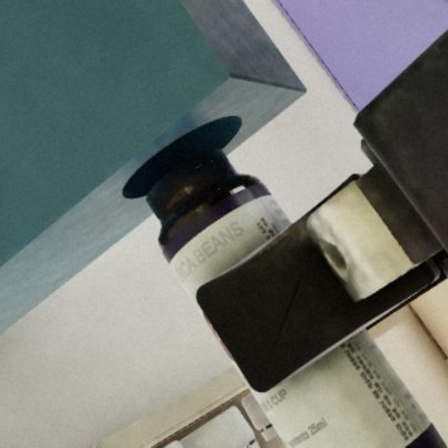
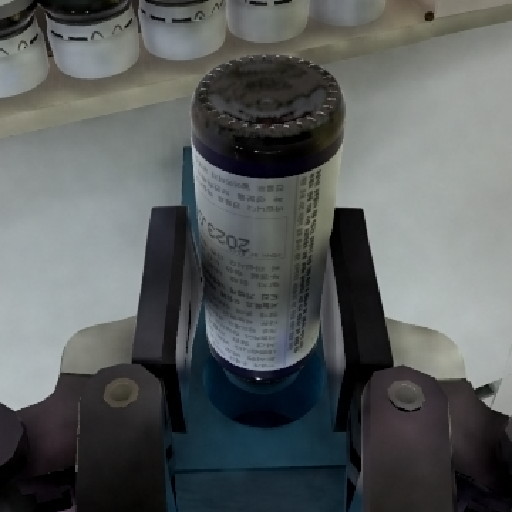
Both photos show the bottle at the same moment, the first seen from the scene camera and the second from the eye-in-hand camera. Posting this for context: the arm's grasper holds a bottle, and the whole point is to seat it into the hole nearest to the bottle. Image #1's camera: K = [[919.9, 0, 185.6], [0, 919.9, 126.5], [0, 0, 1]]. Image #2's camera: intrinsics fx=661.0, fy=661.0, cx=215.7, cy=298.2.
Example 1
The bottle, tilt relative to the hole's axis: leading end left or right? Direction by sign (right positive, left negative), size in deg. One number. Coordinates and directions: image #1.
-1
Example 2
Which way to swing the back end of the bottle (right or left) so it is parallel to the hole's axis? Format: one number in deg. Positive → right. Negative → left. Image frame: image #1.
-1
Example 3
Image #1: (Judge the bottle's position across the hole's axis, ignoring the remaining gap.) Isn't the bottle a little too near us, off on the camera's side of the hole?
No
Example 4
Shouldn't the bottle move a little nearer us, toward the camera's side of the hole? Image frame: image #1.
Yes
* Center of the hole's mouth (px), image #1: x=183, y=158
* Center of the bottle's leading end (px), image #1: x=184, y=176
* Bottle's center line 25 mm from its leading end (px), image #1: x=255, y=281
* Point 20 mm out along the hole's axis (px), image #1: x=237, y=242
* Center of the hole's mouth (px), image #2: x=263, y=374
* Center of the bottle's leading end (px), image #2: x=261, y=360
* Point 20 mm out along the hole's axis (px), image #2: x=264, y=319
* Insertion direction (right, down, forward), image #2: [0.05, 0.66, 0.75]
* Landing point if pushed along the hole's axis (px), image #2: x=261, y=367
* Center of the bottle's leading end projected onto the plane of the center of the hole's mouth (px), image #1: x=176, y=164
